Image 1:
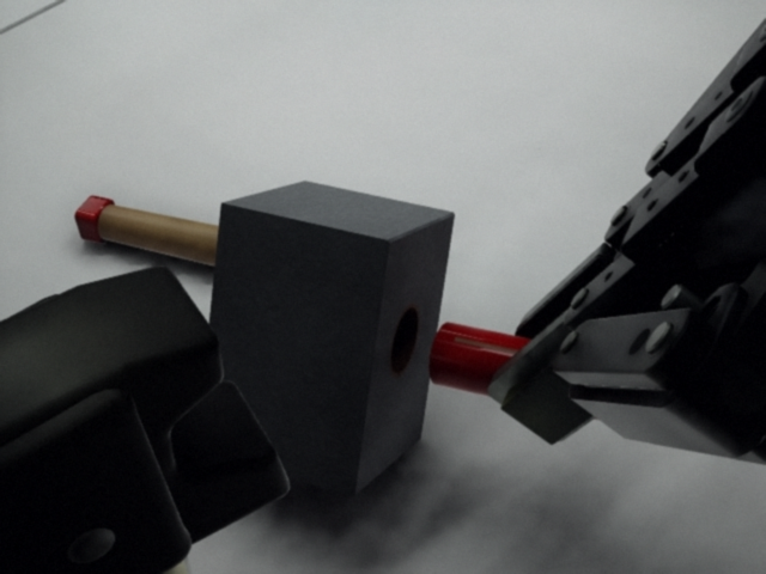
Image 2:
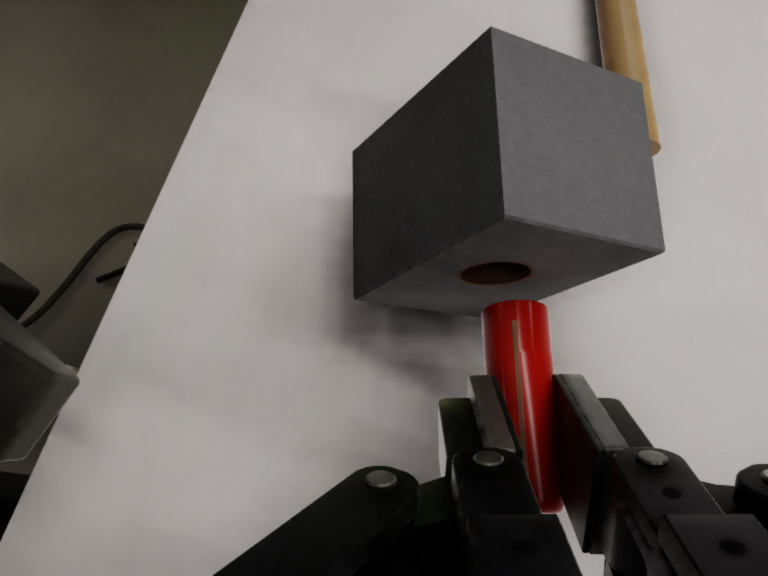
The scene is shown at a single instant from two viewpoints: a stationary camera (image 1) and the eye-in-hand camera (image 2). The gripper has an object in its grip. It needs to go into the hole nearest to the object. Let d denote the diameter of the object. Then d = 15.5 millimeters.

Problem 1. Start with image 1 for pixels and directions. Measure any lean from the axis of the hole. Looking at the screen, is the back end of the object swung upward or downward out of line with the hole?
upward
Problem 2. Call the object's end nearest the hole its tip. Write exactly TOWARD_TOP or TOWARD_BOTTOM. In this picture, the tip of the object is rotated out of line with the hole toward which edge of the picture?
TOWARD_BOTTOM
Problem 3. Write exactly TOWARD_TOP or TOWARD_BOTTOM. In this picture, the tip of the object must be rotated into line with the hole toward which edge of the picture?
TOWARD_TOP
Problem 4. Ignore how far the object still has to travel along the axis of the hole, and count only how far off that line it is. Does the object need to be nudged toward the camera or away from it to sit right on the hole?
Toward it
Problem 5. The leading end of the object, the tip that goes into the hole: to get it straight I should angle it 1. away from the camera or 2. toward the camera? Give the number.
2
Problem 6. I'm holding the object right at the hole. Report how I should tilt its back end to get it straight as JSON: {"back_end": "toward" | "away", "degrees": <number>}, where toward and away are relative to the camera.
{"back_end": "away", "degrees": 3.2}
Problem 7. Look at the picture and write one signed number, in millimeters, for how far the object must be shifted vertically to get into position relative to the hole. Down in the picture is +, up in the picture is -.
-1 mm
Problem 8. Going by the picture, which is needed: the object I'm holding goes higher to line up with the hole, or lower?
higher
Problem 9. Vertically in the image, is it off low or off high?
Low
